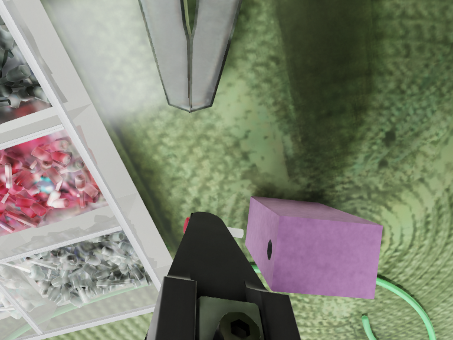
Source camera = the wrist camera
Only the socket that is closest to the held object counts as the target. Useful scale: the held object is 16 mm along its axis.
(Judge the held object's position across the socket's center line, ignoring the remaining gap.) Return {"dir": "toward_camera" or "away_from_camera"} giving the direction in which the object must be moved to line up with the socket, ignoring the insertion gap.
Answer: {"dir": "away_from_camera"}
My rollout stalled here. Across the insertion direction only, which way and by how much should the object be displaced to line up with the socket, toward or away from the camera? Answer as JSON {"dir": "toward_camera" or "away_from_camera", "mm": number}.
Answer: {"dir": "away_from_camera", "mm": 2.3}
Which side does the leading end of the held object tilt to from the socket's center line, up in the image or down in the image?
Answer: down
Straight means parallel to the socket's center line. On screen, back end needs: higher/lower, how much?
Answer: Lower, 3°
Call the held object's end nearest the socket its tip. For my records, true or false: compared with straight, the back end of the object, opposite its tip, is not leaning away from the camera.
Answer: True
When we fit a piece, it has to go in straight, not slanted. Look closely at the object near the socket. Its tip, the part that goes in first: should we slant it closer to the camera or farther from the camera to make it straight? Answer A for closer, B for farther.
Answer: A
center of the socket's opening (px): [269, 249]
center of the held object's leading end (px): [242, 234]
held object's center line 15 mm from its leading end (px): [186, 226]
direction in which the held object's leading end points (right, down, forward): [0.94, 0.19, 0.28]
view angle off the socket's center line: 76°
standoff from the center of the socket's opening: 8.1 mm
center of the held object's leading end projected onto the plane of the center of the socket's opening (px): [272, 236]
